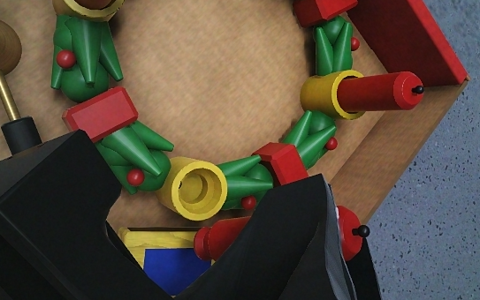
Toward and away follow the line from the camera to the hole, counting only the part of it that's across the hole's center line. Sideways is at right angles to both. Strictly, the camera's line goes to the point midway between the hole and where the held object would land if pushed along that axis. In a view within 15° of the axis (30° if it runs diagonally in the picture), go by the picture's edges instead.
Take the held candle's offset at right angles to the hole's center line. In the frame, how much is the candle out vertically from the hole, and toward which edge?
17.1 mm, toward the bottom edge

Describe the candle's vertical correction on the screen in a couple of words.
Move it up

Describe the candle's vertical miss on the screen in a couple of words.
Too far down

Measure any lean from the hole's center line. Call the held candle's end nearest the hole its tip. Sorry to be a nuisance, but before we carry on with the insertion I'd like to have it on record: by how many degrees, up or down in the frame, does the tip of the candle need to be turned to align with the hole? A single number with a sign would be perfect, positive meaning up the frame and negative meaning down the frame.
+24°

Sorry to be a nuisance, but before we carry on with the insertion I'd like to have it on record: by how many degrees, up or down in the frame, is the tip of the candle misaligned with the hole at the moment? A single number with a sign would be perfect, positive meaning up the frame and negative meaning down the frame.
-24°

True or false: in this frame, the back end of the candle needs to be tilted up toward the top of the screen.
False

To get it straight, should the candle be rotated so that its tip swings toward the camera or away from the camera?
Away from the camera

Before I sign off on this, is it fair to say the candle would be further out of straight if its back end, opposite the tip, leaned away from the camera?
Yes
